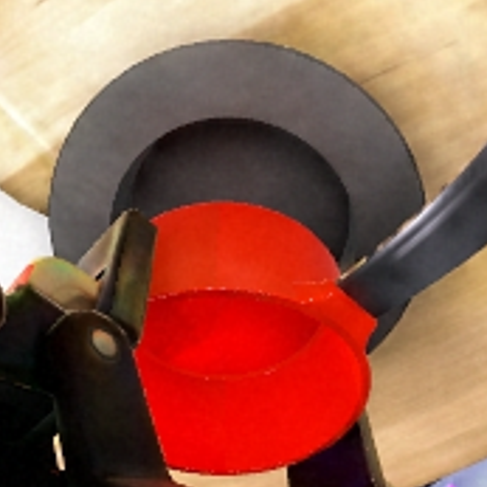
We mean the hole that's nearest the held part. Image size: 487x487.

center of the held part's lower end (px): (222, 302)
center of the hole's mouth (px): (230, 243)
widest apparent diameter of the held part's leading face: 236 px
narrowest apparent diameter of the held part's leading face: 179 px
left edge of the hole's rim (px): (111, 207)
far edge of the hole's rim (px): (200, 343)
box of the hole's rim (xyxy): [110, 117, 357, 349]
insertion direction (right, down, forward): [0.15, -0.34, 0.93]
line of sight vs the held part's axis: 41 degrees
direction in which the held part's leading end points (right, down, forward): [0.02, -0.54, 0.84]
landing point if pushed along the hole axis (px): (226, 286)
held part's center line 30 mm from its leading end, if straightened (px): (202, 372)
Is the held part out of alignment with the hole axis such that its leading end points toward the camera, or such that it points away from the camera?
toward
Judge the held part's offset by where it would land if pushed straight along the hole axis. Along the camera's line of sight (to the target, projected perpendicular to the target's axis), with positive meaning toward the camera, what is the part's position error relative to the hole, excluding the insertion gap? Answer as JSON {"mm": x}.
{"mm": -12}
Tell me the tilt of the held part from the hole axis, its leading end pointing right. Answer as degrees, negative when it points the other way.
-10
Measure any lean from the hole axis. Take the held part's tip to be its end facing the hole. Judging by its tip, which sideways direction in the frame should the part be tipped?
Right
